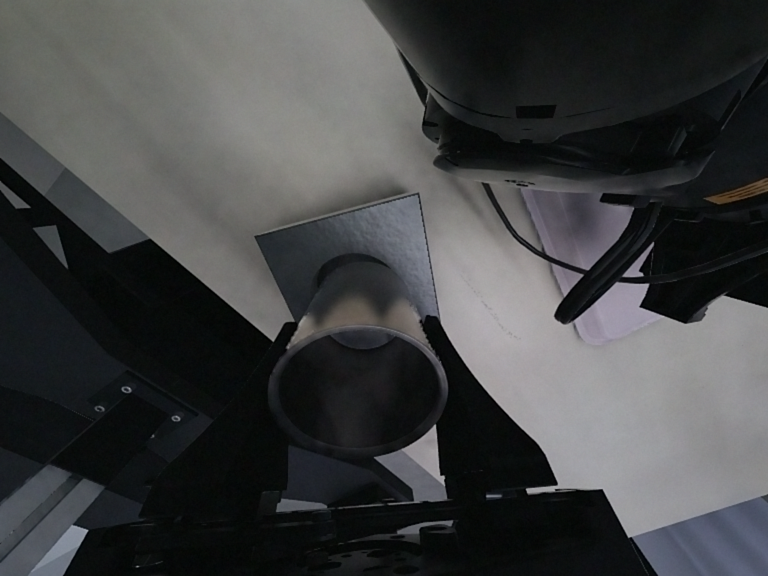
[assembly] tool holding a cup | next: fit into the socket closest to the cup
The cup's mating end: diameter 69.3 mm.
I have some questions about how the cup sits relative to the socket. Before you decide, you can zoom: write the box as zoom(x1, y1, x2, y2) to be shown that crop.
zoom(230, 200, 490, 460)
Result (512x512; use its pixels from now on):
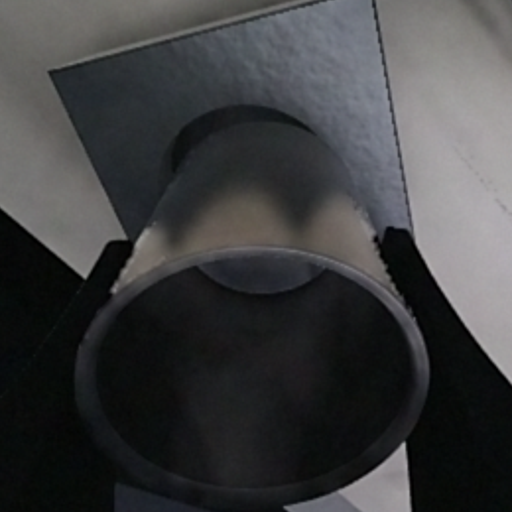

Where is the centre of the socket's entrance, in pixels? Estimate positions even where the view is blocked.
(248, 192)

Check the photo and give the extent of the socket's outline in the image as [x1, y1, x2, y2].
[158, 104, 337, 266]

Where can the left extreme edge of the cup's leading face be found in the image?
(167, 202)

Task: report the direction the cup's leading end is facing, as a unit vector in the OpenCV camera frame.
[-0.06, -0.38, 0.92]

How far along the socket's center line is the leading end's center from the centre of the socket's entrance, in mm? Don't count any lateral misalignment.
14 mm

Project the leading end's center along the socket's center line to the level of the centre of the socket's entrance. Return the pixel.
(265, 195)

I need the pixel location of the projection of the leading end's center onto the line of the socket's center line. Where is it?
(246, 209)

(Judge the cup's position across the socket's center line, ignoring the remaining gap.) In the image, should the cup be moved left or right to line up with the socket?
Left

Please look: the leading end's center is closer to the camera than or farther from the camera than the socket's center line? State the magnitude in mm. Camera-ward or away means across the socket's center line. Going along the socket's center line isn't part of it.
Farther, 1 mm
